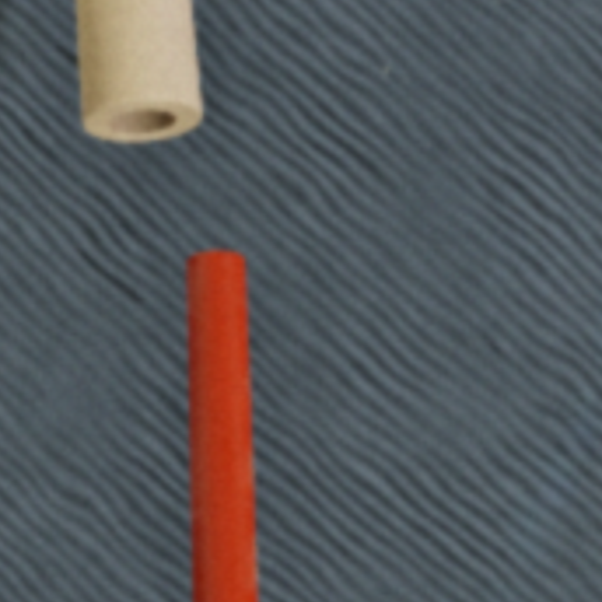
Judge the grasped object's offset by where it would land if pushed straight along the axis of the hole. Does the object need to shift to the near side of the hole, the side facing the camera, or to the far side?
far
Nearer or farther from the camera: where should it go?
farther
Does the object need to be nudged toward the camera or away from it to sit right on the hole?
Away from it
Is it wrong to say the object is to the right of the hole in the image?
No
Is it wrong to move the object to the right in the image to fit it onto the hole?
Yes
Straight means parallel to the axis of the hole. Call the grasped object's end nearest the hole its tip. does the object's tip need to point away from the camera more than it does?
no
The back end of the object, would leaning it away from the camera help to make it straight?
Yes
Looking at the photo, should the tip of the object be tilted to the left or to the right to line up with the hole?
To the left.
